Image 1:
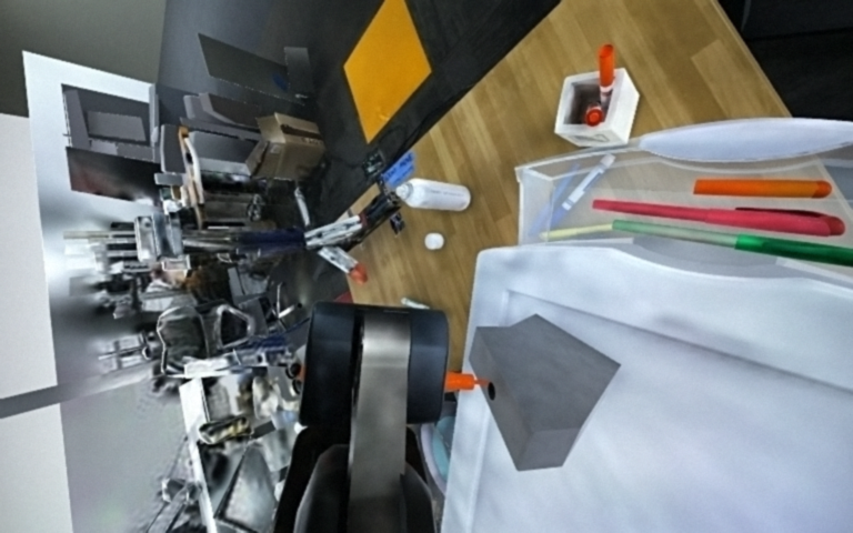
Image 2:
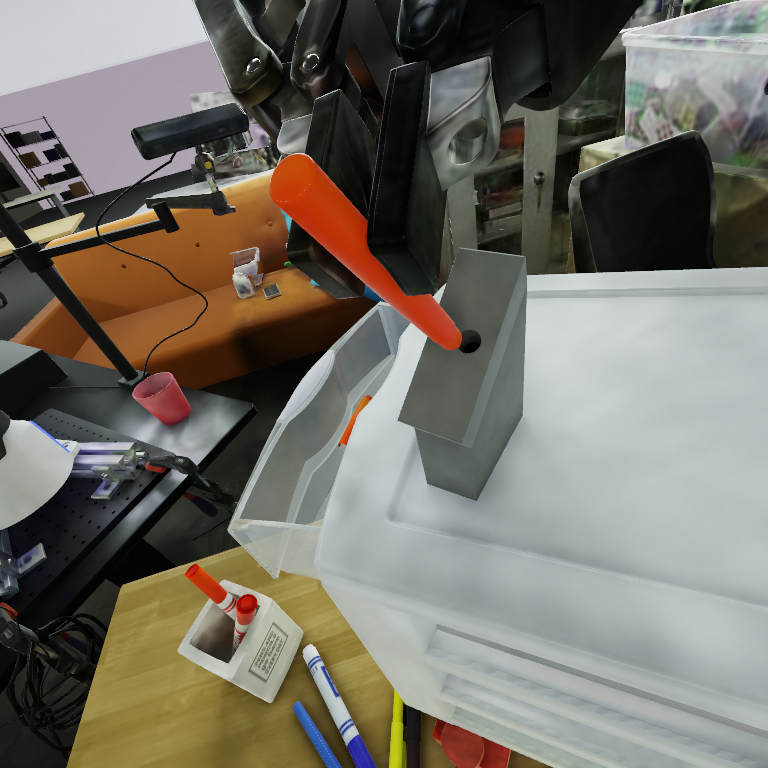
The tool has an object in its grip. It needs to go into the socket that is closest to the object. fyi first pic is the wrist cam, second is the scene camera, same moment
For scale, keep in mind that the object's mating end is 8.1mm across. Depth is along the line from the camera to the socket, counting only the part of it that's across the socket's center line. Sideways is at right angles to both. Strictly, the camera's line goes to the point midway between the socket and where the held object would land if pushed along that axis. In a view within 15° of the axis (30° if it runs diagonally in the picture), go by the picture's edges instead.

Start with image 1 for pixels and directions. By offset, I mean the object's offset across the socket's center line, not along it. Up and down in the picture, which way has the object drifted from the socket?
Up

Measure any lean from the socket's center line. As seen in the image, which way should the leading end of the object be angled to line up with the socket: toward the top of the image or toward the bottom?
top

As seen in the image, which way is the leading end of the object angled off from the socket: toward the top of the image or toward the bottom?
bottom
